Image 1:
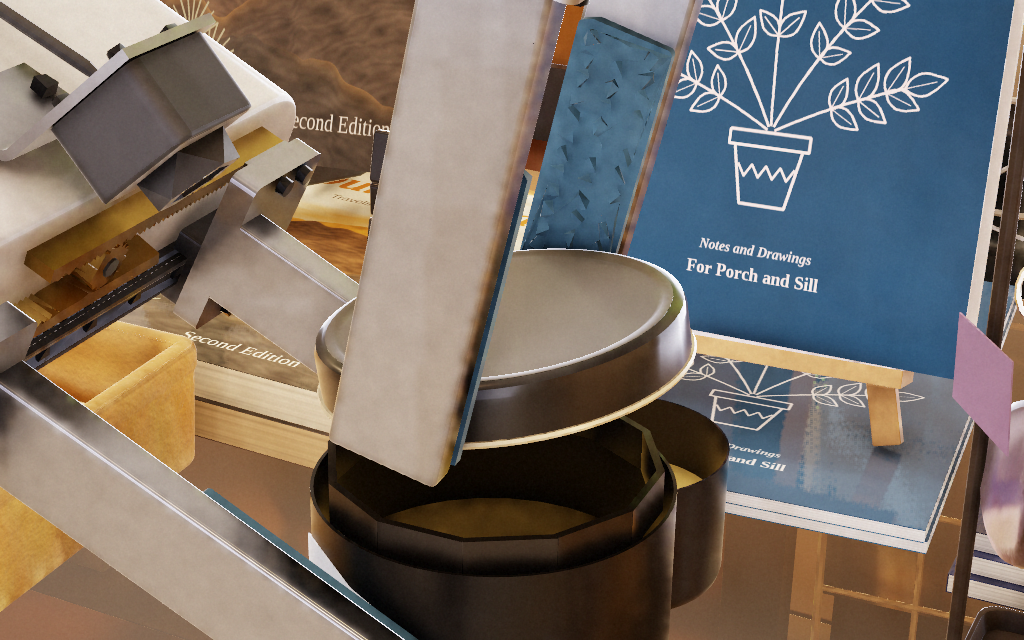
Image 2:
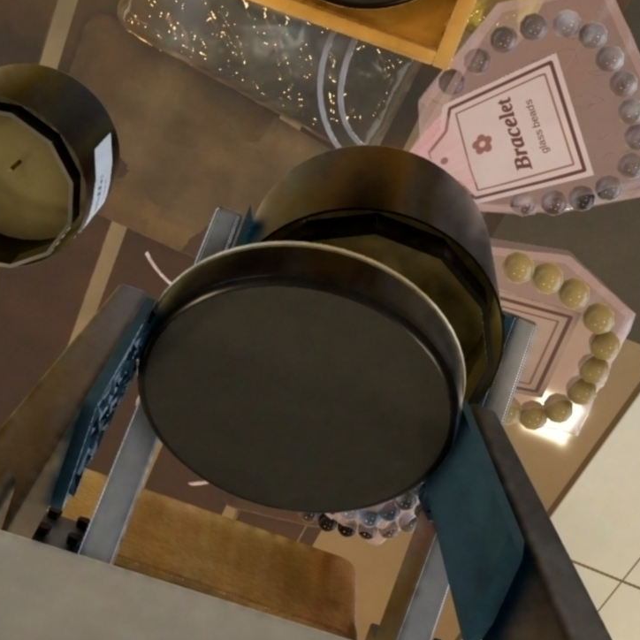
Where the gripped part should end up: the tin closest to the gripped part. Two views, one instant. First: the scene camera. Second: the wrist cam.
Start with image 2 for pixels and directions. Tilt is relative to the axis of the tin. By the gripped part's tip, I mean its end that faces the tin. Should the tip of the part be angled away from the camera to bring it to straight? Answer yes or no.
yes
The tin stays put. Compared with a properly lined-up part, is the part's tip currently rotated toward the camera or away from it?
The tip is rotated 9° toward the camera.
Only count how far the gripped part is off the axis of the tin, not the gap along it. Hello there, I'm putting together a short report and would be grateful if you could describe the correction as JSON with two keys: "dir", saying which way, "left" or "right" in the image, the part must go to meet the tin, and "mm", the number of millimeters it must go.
{"dir": "right", "mm": 11.2}
